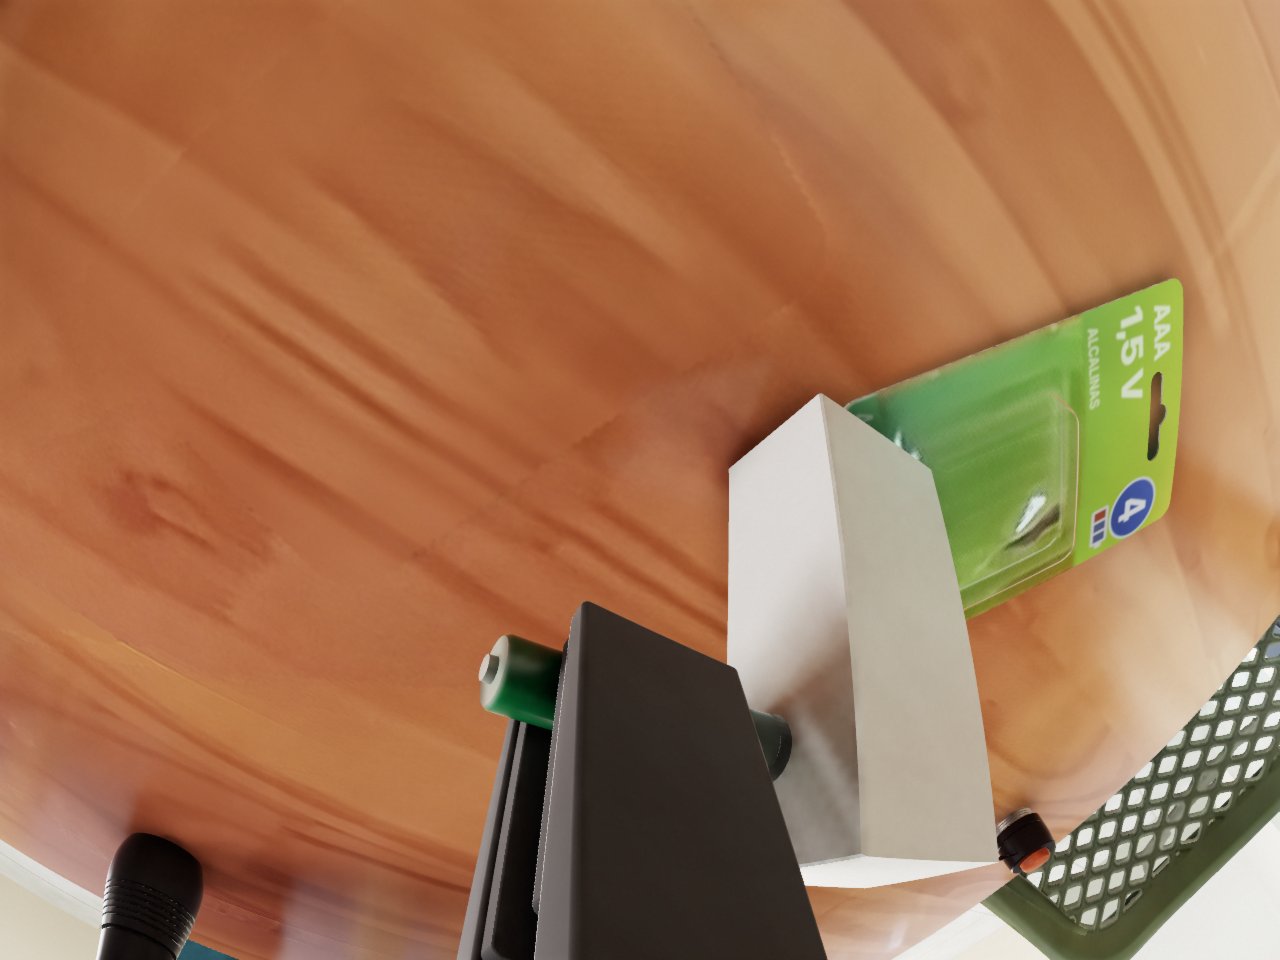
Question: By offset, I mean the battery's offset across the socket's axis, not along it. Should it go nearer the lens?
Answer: Yes
